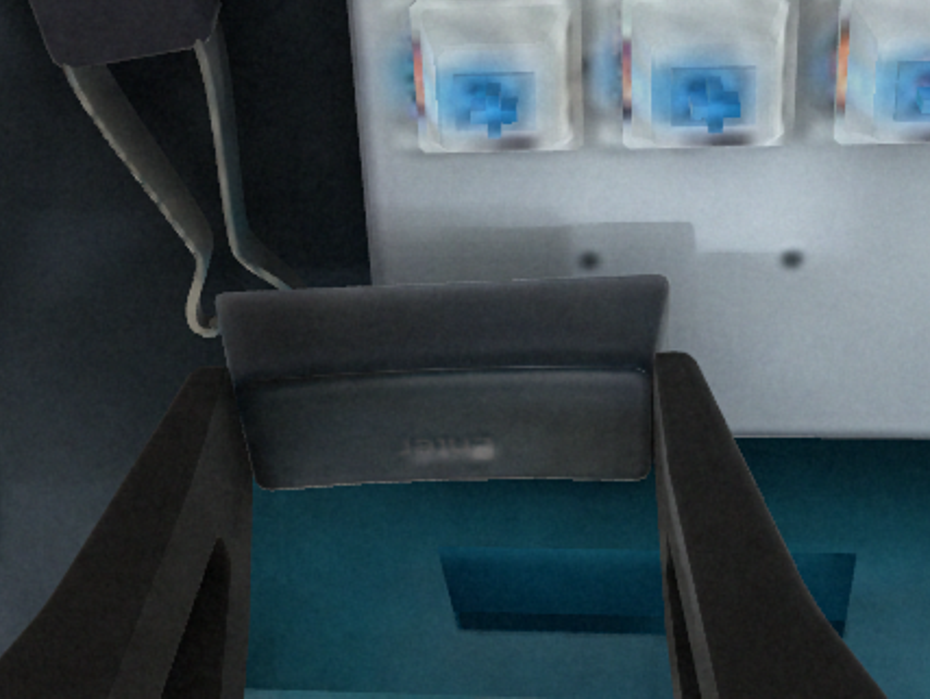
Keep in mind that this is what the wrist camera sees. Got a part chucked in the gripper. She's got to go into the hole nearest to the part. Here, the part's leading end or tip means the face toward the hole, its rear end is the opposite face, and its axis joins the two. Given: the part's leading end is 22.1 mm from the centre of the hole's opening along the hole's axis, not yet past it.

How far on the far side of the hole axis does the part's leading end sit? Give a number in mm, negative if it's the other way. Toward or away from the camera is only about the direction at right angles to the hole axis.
-2.2
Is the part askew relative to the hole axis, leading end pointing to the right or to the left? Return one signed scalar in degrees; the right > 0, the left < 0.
1
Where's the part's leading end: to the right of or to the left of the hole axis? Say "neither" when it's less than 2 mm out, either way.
Left
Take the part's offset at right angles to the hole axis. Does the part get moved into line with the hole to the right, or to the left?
right
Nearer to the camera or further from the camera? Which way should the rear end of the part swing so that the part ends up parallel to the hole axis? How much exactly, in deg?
Nearer, 1 degree
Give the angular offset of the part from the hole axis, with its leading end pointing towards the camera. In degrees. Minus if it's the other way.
1
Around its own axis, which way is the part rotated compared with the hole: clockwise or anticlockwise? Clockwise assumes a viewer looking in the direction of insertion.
Anticlockwise
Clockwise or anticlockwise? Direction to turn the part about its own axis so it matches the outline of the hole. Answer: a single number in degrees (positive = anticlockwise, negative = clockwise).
-2
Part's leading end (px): (452, 460)
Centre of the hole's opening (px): (645, 591)
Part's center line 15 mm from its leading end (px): (439, 342)
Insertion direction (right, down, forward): [0.10, 0.80, 0.59]
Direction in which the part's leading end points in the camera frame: [0.12, 0.81, 0.57]
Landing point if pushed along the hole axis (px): (465, 609)
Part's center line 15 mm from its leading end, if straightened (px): (442, 344)
